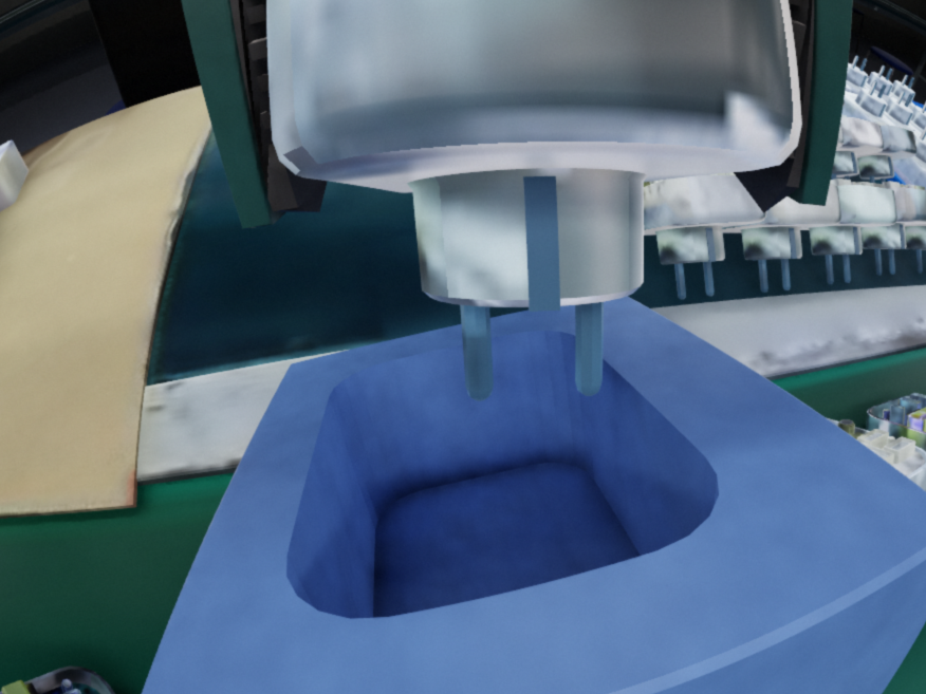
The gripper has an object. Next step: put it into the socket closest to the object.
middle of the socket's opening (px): (473, 420)
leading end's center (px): (534, 396)
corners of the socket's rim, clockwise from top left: (335, 373), (563, 323), (760, 514), (269, 634)
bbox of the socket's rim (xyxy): [269, 323, 760, 634]
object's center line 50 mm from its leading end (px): (521, 98)
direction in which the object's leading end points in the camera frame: [0.06, 0.93, 0.35]
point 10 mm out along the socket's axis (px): (462, 367)
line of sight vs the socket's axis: 63 degrees
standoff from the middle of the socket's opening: 2 mm
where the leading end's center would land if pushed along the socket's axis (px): (536, 405)
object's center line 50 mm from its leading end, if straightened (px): (483, 98)

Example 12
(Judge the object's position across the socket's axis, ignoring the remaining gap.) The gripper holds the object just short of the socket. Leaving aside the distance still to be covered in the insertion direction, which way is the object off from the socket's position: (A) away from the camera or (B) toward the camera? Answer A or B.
A

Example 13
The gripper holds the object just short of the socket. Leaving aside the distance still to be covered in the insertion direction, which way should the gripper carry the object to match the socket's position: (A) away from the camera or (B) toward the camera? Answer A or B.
B

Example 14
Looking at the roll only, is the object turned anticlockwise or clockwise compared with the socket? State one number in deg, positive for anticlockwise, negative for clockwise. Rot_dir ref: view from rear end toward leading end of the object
-9

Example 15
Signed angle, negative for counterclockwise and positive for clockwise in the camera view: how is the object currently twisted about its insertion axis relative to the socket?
9°

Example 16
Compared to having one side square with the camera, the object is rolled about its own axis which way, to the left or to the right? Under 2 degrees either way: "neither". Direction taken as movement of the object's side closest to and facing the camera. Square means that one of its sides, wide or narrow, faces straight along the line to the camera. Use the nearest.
right

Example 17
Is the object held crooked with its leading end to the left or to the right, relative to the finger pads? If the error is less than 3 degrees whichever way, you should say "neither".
neither

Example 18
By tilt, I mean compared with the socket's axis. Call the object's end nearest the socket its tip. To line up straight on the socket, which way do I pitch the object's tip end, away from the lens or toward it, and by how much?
Away from the lens, 4°

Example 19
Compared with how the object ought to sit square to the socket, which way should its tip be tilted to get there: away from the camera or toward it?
Away from the camera
